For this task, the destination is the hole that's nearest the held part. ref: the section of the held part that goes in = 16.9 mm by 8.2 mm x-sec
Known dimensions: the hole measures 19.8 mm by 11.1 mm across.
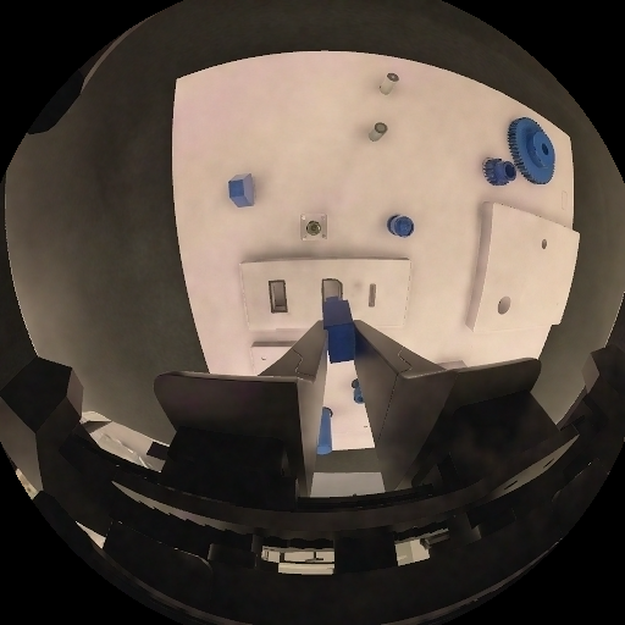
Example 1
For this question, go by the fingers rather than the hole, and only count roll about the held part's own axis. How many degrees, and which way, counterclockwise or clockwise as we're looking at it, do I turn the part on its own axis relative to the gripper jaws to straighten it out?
9.0 degrees clockwise
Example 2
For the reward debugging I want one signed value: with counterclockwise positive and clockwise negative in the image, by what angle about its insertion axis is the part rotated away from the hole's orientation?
8.5°
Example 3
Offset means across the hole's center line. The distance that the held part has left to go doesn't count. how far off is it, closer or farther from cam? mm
closer, 6.1 mm
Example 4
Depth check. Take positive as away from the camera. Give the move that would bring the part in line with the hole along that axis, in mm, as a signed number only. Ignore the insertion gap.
+6.1
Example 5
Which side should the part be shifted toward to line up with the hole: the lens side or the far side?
the far side
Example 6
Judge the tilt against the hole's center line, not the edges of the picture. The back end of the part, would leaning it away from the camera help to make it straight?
No
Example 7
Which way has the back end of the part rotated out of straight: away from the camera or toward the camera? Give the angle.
Away from the camera, 8.7°
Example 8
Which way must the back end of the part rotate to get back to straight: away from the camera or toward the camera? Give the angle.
Toward the camera, 8.7°
